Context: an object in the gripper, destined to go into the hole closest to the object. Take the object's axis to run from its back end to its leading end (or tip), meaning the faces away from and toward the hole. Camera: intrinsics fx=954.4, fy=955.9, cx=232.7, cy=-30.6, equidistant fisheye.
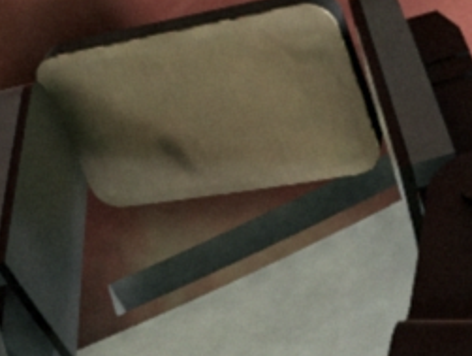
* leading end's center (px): (238, 182)
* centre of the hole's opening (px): (261, 232)
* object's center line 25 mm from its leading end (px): (180, 46)
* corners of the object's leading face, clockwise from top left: (116, 190), (382, 151), (379, 171), (106, 209)
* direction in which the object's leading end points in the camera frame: [0.34, 0.88, 0.35]
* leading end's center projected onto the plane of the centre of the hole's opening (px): (247, 203)

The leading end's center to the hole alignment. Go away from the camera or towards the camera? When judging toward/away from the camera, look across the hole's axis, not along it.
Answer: towards

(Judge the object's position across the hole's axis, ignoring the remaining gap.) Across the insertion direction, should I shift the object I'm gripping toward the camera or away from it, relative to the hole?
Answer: I should shift it toward the camera.

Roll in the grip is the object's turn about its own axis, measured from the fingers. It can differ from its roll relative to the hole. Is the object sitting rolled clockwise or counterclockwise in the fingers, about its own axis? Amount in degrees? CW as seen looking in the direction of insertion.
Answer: clockwise, 14.7°

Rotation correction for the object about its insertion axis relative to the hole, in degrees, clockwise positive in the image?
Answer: -29.4

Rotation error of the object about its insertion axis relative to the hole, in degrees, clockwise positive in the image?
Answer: +29.4

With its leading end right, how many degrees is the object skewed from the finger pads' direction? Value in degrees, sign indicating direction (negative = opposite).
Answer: 3.1

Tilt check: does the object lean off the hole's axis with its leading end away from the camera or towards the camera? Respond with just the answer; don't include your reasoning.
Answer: towards
